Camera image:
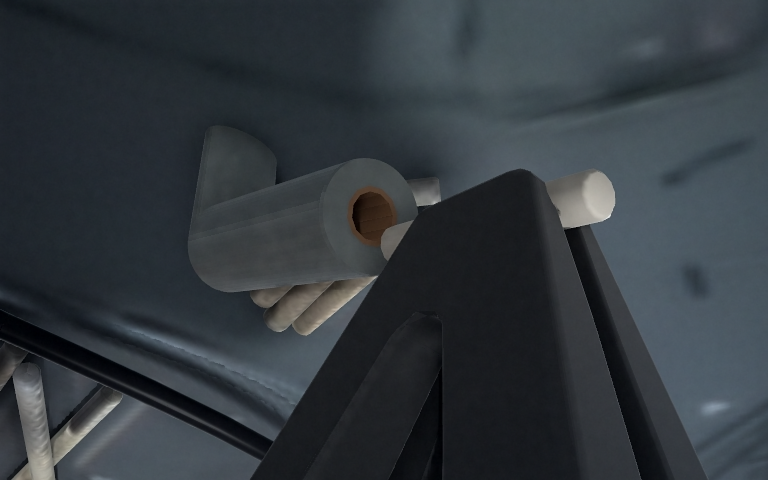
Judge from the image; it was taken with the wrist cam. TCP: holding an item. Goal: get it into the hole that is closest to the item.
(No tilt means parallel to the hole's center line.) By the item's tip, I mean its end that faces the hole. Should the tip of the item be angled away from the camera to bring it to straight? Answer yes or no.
yes
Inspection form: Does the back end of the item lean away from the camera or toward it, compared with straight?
The back end leans 3.0° away from the camera.
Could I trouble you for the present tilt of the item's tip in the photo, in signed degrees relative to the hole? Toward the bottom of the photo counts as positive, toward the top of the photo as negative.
+3.4°
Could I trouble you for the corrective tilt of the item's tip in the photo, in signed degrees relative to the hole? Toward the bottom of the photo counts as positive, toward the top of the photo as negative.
-3.4°
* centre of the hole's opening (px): (372, 216)
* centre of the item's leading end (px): (394, 246)
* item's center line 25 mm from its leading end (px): (573, 200)
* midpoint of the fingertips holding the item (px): (498, 205)
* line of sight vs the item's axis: 40.4°
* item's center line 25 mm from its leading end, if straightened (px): (567, 219)
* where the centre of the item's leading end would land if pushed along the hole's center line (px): (378, 249)
